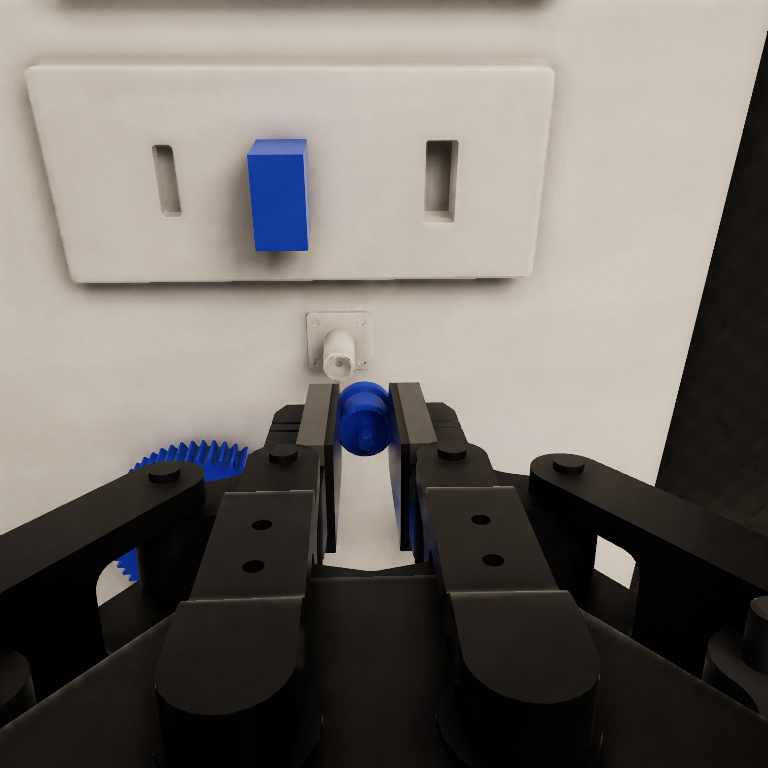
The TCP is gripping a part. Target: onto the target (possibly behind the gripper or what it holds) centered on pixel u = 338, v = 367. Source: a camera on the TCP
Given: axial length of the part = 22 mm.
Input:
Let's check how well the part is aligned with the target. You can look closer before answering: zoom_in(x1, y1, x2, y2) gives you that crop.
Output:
zoom_in(270, 340, 440, 510)
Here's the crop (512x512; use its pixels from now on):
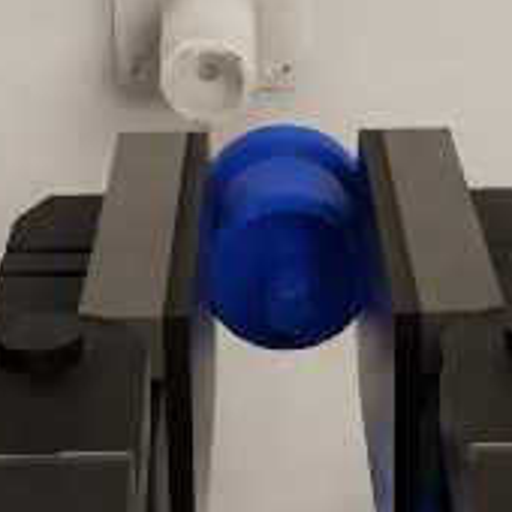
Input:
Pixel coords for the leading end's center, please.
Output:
(284,202)
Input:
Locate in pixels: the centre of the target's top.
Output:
(207,84)
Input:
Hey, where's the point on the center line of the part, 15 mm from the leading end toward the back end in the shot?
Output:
(286,277)
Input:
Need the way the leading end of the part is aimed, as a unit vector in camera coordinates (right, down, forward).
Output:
[-0.04, -0.33, 0.94]
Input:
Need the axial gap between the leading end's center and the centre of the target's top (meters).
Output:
0.0158
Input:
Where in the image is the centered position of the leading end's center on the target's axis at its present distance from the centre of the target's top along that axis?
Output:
(205,179)
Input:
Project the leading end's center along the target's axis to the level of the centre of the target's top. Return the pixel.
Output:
(279,106)
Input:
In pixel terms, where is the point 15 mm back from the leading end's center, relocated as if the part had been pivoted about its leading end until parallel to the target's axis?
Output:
(288,309)
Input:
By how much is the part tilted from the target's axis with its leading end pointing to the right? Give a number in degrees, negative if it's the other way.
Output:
1
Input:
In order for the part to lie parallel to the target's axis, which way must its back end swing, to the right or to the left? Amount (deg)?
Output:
1° right
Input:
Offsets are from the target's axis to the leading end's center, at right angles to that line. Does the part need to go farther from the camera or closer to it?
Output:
Closer to the camera, by 2.3 mm.
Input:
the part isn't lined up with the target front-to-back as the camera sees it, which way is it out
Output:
back, away from the camera
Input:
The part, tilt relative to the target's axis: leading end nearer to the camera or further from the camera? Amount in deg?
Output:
10° further
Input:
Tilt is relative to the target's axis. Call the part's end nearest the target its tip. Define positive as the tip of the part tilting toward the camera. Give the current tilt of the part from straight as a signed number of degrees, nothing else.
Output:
-10
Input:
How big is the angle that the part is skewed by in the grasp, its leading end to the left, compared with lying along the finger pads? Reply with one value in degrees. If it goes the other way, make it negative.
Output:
0
